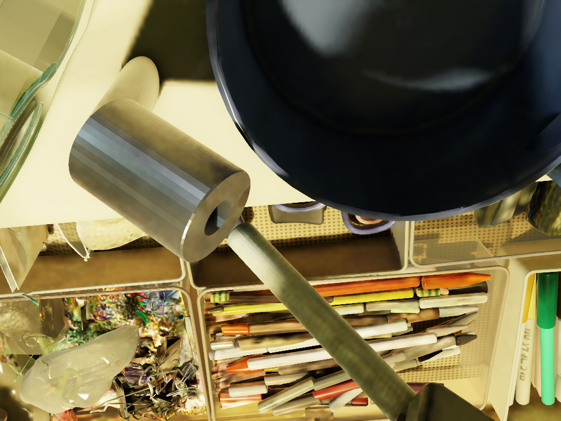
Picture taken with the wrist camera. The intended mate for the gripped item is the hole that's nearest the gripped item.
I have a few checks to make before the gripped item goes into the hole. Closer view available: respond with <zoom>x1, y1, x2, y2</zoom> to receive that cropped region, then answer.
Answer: <zoom>200, 140, 370, 310</zoom>
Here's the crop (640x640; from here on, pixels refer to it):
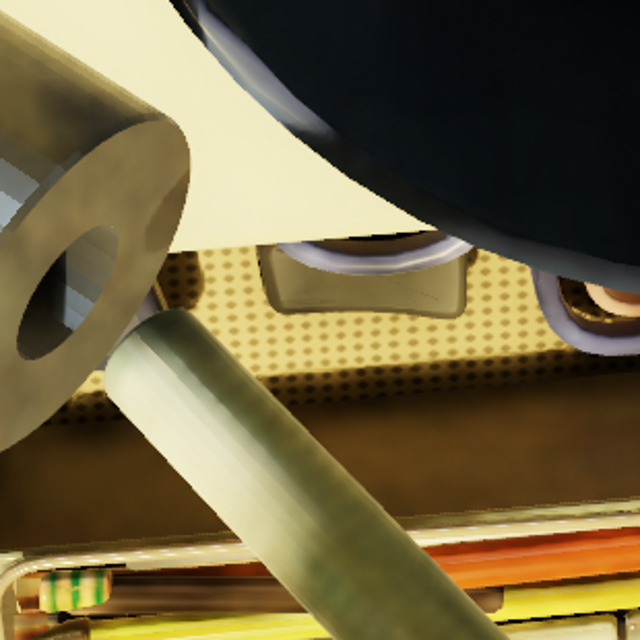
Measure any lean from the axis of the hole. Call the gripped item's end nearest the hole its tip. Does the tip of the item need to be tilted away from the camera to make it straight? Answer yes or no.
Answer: no
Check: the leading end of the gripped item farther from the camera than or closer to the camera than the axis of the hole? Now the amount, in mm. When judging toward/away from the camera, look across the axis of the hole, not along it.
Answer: 3 mm farther
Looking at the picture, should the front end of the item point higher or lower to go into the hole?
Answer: lower
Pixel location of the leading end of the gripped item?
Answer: [146, 350]
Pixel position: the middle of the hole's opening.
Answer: [68, 292]
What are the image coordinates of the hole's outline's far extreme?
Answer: [92, 308]
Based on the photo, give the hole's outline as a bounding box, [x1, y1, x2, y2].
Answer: [16, 224, 118, 360]
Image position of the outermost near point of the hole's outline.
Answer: [43, 275]
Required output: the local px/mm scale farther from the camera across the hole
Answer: 5.4
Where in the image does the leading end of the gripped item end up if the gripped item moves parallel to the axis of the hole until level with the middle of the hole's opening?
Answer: [80, 306]
